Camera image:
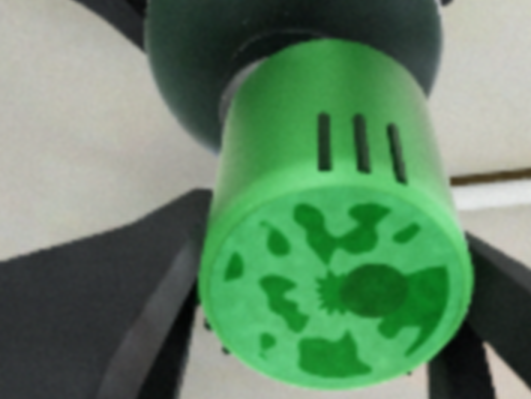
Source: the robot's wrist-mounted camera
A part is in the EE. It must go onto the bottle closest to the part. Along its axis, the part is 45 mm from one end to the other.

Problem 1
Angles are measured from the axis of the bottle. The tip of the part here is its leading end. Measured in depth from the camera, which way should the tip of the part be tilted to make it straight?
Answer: Toward the camera
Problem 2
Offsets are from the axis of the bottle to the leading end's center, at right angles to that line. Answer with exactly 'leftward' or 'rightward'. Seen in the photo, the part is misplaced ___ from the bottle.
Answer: rightward
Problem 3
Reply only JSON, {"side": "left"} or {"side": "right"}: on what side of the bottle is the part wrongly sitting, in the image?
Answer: {"side": "right"}
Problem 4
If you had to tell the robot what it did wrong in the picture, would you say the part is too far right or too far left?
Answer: I'd say it's too far right.
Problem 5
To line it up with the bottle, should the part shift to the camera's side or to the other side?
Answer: the camera's side
